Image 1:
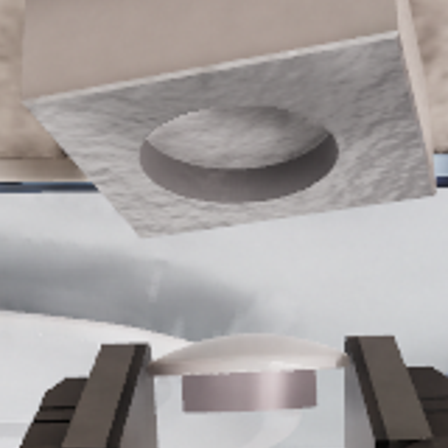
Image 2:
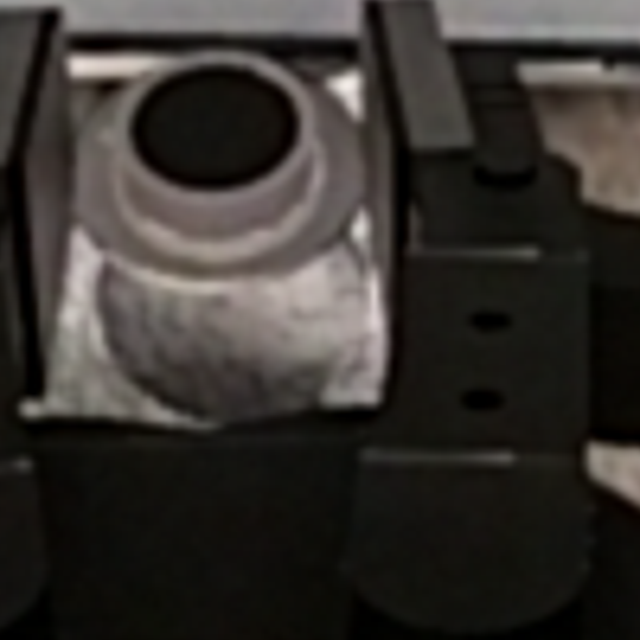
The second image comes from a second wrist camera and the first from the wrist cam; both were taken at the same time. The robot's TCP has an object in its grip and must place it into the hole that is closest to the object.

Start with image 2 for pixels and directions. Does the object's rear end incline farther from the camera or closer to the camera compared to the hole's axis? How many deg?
17 degrees farther
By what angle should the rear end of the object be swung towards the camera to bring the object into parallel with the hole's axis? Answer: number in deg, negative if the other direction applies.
17
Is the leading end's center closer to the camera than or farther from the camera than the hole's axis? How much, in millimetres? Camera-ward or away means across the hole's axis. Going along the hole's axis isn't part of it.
0.6 mm closer
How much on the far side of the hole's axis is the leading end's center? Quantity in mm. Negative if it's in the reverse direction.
-0.6
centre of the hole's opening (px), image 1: [238, 158]
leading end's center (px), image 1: [246, 334]
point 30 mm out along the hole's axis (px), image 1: [244, 344]
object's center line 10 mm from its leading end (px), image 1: [249, 404]
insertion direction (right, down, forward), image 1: [-0.03, -0.94, 0.34]
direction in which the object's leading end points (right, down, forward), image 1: [-0.05, -1.00, 0.04]
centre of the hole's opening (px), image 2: [232, 294]
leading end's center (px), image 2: [220, 198]
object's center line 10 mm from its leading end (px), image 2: [215, 130]
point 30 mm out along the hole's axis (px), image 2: [223, 187]
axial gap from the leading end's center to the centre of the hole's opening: 28.7 mm
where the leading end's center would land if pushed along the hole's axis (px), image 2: [230, 299]
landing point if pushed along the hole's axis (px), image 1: [240, 156]
